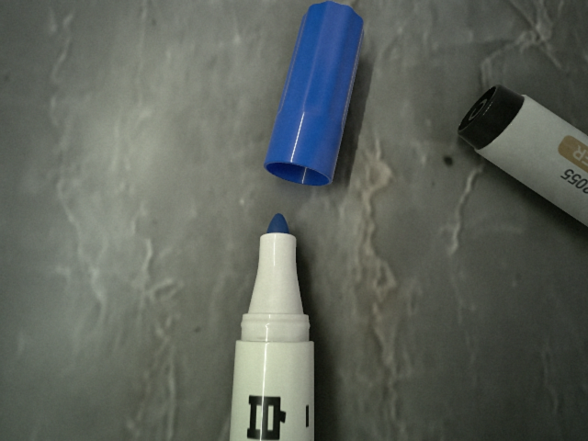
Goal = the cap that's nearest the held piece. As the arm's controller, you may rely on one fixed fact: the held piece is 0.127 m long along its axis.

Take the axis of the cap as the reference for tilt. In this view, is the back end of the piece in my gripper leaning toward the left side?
No
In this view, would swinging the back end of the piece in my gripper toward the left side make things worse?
No
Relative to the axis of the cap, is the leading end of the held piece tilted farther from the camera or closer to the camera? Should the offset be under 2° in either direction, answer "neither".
farther
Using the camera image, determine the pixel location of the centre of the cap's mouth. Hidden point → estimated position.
[297, 174]
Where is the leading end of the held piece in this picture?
[278, 213]
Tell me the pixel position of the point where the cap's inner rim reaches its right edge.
[327, 182]
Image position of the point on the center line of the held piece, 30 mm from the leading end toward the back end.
[273, 379]
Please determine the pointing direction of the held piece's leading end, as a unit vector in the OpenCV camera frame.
[0.02, -0.95, 0.30]
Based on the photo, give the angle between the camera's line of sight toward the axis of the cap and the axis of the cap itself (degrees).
74.7°
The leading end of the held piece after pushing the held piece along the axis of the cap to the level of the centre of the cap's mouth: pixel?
[288, 172]
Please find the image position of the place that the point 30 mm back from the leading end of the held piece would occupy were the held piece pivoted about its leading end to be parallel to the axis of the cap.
[240, 369]
